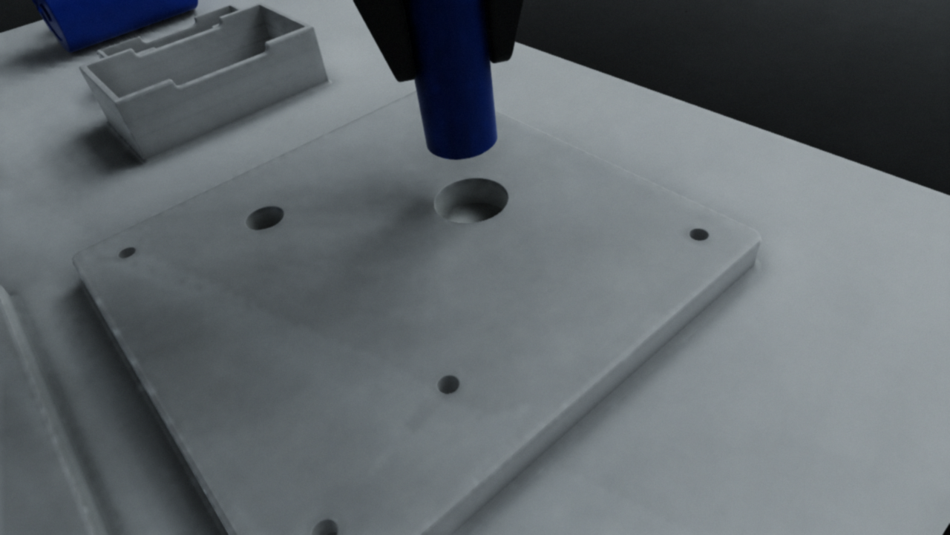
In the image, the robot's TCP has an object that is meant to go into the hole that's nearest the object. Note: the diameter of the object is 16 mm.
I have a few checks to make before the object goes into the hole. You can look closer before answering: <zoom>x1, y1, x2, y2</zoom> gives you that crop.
<zoom>290, 0, 620, 330</zoom>
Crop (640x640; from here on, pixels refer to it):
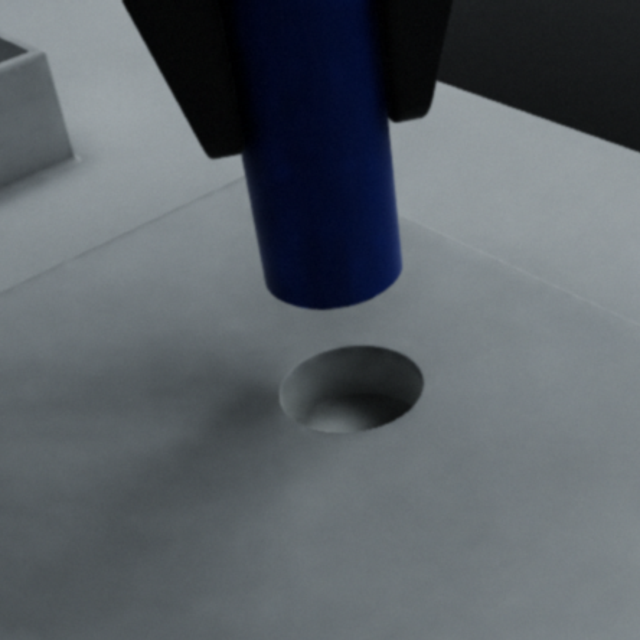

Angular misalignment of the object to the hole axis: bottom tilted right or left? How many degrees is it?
Right, 0.5 degrees

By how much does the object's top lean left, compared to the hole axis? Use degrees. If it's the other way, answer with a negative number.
0.5

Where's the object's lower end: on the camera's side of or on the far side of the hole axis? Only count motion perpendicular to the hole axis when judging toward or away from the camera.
Far side

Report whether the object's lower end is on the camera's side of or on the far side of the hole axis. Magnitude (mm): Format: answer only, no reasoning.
Far side, 4.3 mm
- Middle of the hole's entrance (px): (351, 386)
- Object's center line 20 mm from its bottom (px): (310, 107)
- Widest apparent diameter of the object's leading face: 138 px
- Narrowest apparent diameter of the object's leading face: 71 px
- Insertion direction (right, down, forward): [0.10, 0.73, 0.67]
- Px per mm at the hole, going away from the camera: 4.9
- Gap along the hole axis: 13.0 mm
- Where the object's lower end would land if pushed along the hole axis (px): (346, 366)
